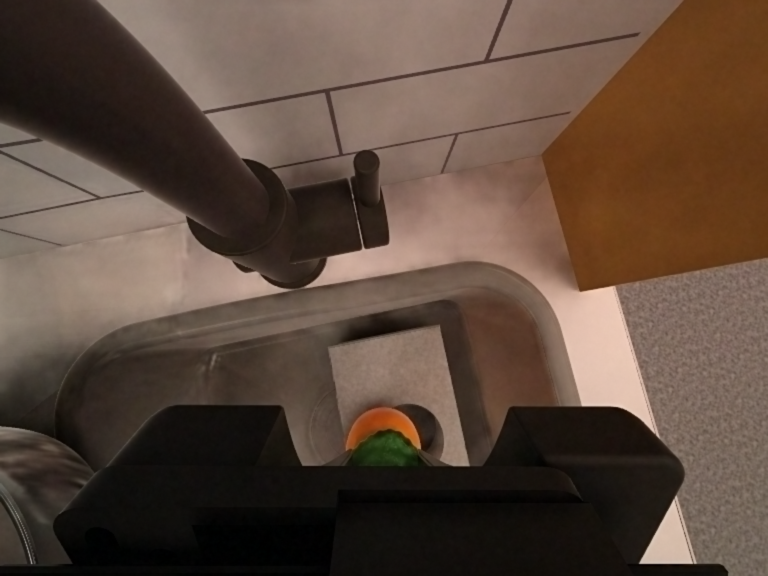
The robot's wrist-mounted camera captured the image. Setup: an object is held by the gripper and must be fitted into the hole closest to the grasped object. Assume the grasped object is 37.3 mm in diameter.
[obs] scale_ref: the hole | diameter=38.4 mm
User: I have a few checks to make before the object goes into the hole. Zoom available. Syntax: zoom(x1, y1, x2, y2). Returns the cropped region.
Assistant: zoom(290, 310, 500, 520)
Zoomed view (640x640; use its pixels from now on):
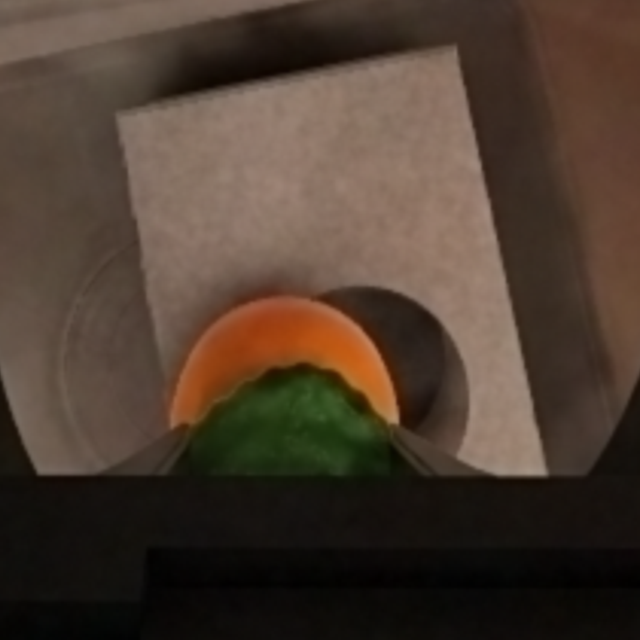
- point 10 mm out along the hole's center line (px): [366, 419]
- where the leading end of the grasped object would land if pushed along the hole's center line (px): [284, 402]
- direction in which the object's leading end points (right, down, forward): [0.00, 0.18, 0.98]
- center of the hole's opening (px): [361, 398]
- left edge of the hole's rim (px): [252, 415]
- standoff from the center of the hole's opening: 1.4 mm
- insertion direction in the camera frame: [-0.01, 0.12, 0.99]
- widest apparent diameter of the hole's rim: 229 px
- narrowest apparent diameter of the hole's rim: 216 px
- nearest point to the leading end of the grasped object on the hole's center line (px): [361, 401]
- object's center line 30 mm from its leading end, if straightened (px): [287, 476]
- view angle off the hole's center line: 19 degrees
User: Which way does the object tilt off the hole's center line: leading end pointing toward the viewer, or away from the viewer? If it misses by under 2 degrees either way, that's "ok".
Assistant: away
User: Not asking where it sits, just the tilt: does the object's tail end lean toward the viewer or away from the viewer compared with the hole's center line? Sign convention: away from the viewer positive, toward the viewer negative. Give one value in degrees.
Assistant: -3
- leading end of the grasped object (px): [284, 404]
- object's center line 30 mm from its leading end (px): [284, 464]
